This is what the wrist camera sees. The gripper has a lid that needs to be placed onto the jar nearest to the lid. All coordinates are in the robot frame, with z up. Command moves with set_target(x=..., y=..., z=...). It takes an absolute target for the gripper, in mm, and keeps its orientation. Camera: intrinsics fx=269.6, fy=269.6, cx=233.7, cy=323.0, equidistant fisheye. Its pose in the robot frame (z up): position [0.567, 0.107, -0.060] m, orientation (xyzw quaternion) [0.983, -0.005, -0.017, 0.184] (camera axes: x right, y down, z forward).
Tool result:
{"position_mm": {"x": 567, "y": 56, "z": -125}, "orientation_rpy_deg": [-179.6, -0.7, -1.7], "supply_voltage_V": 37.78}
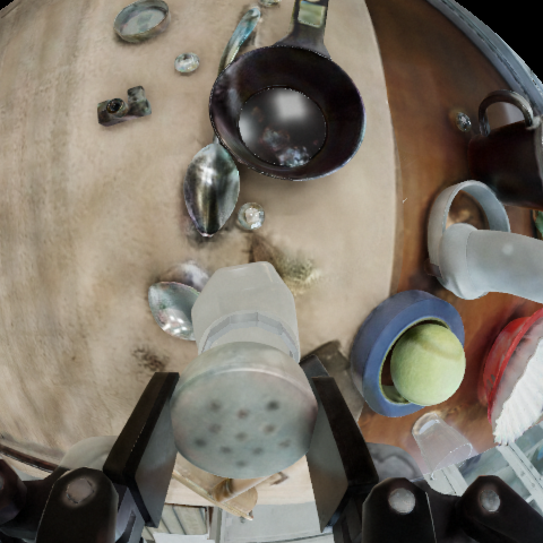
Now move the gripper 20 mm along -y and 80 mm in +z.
set_target(x=567, y=36, z=-45)
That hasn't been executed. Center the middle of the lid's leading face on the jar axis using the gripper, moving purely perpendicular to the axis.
set_target(x=569, y=59, z=-125)
